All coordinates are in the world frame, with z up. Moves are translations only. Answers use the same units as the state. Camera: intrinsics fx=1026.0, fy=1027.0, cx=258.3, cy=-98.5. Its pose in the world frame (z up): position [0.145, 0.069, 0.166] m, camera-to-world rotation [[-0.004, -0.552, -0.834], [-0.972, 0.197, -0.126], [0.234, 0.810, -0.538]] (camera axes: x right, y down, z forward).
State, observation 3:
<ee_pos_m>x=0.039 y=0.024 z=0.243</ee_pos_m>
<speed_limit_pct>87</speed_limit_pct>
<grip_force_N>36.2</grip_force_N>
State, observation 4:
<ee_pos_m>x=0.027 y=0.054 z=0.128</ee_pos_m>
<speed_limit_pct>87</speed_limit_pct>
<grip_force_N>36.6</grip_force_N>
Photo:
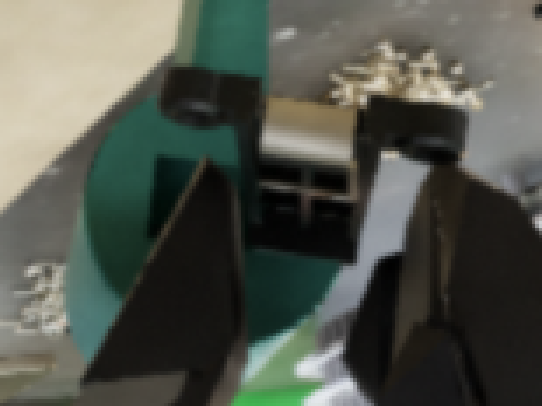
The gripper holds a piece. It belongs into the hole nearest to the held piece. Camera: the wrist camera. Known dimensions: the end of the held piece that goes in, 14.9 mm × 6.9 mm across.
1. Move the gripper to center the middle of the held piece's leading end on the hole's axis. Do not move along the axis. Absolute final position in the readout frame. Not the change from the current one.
x=0.029 y=0.062 z=0.120

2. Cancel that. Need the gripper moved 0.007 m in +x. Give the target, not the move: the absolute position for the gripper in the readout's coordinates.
x=0.034 y=0.054 z=0.128

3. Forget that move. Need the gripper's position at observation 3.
x=0.039 y=0.024 z=0.243
